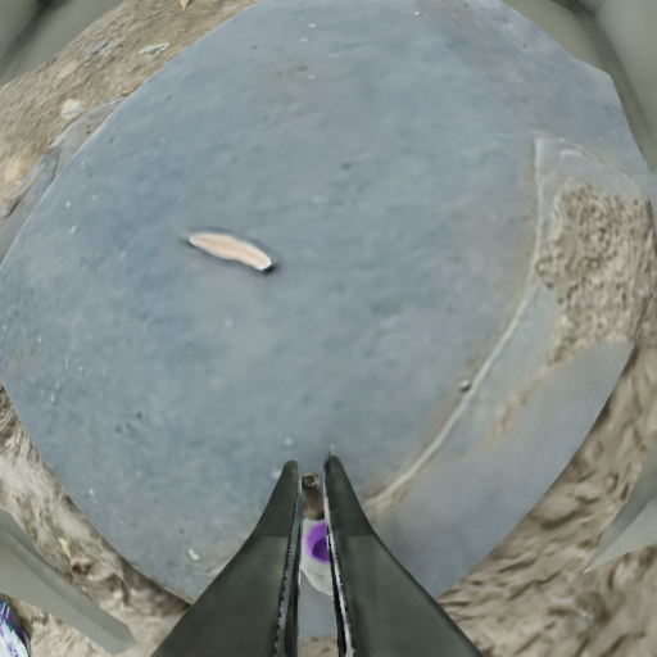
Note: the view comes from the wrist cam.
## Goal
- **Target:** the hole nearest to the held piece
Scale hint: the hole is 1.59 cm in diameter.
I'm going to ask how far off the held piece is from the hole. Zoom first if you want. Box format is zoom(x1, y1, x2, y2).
zoom(260, 450, 390, 580)
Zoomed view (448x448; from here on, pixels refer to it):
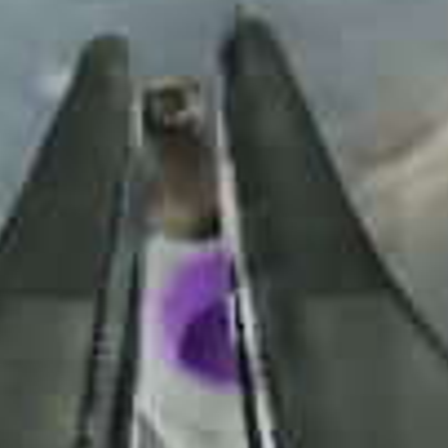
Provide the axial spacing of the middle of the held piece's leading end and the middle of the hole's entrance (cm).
1.19 cm
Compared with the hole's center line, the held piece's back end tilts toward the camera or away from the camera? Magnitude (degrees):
Away, 0.1°
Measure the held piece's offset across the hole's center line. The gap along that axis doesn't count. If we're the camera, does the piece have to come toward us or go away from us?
toward us
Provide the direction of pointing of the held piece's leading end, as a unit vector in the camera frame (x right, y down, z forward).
[0.10, 0.84, 0.53]
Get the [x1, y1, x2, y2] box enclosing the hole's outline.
[160, 252, 308, 381]
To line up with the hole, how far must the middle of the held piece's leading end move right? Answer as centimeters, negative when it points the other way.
0.01
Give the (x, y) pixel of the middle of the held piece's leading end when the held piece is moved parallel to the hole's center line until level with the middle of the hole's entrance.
(214, 253)
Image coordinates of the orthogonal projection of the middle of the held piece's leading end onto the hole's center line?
(221, 274)
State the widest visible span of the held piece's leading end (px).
97 px
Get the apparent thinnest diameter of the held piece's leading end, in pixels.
82 px
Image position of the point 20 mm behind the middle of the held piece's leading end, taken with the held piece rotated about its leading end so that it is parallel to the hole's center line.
(171, 111)
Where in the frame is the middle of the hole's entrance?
(234, 315)
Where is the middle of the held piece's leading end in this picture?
(200, 207)
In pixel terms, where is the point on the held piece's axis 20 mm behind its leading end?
(172, 110)
